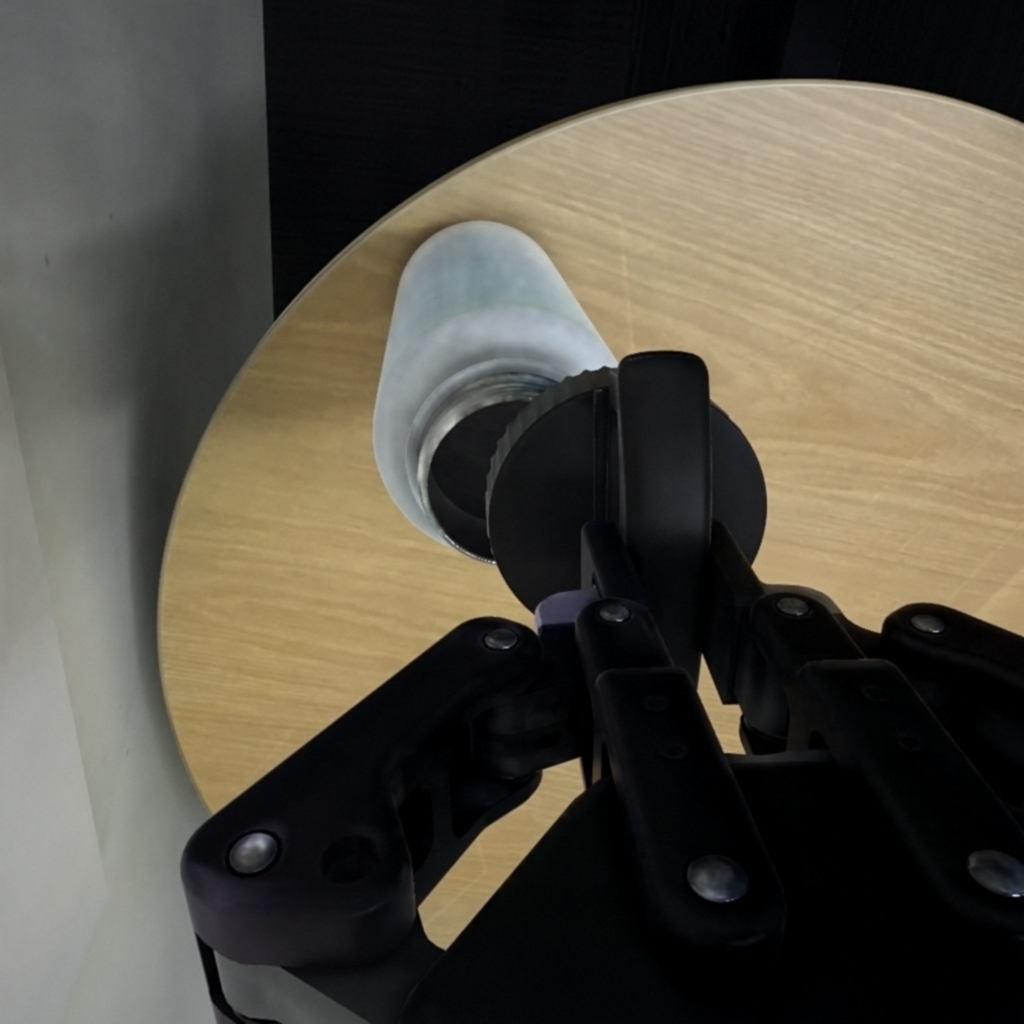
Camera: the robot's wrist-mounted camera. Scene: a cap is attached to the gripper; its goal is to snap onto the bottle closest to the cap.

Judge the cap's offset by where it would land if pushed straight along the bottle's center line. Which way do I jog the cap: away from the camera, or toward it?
away
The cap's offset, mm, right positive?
26.3 mm
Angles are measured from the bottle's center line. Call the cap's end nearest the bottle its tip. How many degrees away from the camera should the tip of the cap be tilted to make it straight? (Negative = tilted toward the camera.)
-7°
